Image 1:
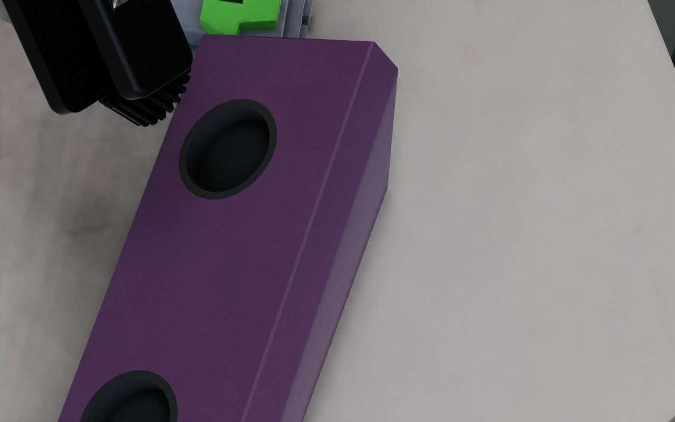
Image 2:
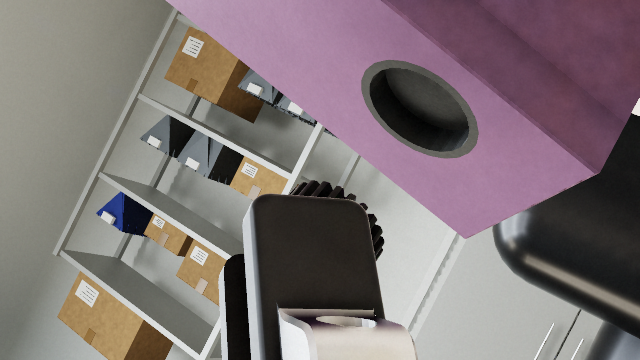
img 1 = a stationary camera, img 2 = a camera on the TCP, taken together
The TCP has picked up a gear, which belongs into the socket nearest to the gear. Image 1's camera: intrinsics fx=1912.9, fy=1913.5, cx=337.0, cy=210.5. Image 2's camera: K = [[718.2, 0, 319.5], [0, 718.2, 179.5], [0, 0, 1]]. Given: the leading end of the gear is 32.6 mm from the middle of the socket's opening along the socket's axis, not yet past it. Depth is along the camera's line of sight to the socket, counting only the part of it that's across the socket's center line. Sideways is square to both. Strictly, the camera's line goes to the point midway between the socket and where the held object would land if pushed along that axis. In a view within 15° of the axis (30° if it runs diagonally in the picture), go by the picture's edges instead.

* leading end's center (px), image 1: x=160, y=87
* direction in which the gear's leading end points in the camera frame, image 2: [0.50, -0.61, 0.62]
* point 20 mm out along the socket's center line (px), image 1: x=186, y=111
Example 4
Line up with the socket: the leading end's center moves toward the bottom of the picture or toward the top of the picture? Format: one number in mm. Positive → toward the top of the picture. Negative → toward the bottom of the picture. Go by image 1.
+0.1
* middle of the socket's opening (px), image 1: x=227, y=148
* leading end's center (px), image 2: x=336, y=222
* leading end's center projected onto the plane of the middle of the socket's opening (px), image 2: x=416, y=111
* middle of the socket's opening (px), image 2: x=417, y=111
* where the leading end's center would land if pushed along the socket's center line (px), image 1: x=227, y=149
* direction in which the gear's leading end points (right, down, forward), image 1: [0.64, 0.40, 0.65]
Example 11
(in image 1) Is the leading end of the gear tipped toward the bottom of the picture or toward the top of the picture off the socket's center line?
up
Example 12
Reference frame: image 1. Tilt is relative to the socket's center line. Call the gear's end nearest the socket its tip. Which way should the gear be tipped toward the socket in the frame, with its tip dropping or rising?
dropping
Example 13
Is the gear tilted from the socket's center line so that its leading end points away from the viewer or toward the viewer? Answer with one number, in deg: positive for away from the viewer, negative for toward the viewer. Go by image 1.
-10
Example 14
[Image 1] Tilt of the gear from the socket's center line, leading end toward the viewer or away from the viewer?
toward
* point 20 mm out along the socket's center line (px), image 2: x=370, y=177
